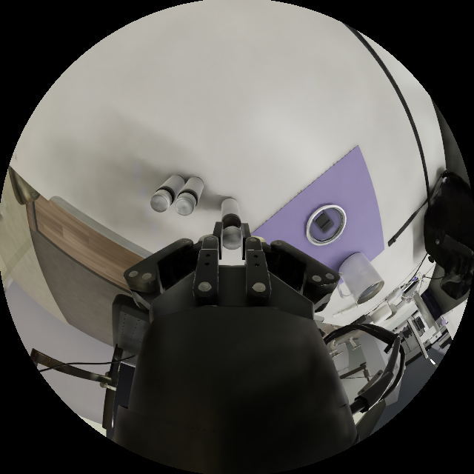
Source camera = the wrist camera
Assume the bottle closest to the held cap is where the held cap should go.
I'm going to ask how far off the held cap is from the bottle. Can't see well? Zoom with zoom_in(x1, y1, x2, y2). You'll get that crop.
zoom_in(190, 190, 290, 290)
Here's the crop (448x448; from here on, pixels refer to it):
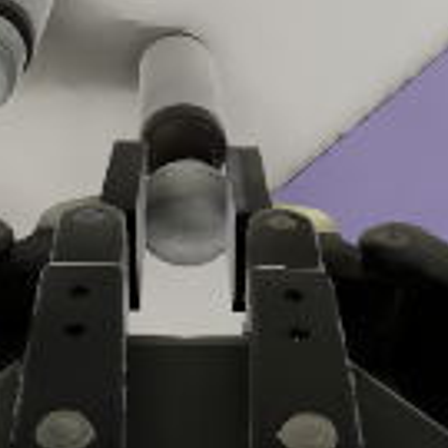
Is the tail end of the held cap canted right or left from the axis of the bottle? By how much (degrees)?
Left, 3°
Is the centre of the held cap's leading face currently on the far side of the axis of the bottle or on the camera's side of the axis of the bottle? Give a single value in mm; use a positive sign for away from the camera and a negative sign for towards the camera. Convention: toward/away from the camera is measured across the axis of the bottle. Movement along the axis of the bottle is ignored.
-1.9
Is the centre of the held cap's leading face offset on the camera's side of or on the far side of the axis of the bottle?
Camera's side
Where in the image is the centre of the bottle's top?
(184, 171)
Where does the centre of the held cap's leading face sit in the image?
(187, 197)
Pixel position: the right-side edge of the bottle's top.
(216, 169)
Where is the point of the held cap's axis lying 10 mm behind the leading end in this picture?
(187, 223)
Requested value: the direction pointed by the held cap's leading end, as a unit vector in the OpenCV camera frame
[-0.01, -0.61, 0.79]
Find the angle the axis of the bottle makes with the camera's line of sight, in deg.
32°
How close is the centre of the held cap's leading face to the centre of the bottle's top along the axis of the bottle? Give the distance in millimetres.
14.3 mm
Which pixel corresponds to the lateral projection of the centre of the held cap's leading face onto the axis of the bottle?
(187, 204)
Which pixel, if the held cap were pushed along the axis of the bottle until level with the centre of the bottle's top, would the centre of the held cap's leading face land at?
(185, 165)
